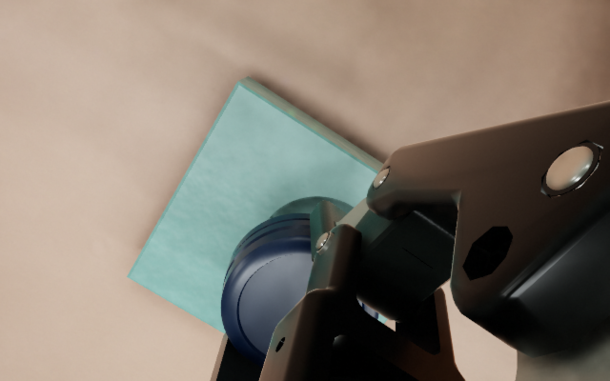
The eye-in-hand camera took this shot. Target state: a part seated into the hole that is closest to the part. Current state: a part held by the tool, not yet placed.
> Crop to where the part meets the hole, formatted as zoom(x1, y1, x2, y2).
zoom(200, 80, 480, 360)
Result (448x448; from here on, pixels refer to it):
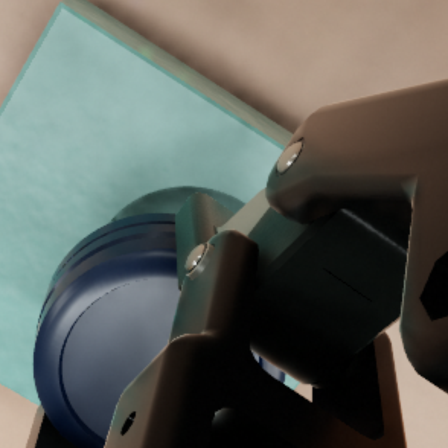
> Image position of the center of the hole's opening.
[189, 278]
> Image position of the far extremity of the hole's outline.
[174, 361]
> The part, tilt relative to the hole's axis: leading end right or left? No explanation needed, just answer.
left
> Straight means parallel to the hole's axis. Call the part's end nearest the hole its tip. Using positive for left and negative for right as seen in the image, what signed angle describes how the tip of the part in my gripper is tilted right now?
7°
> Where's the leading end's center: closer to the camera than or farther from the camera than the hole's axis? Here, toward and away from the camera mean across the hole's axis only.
closer
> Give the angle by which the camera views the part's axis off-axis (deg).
27
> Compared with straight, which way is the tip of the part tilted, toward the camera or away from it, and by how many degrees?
Away from the camera, 3°
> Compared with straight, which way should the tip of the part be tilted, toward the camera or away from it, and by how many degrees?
Toward the camera, 3°
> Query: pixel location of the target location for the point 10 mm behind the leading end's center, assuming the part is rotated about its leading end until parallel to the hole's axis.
[151, 345]
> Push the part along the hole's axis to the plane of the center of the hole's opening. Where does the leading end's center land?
[170, 255]
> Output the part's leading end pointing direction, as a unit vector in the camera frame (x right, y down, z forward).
[-0.05, -0.29, 0.96]
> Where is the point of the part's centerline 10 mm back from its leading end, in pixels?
[159, 343]
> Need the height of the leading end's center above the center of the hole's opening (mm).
30.1
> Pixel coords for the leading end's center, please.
[157, 318]
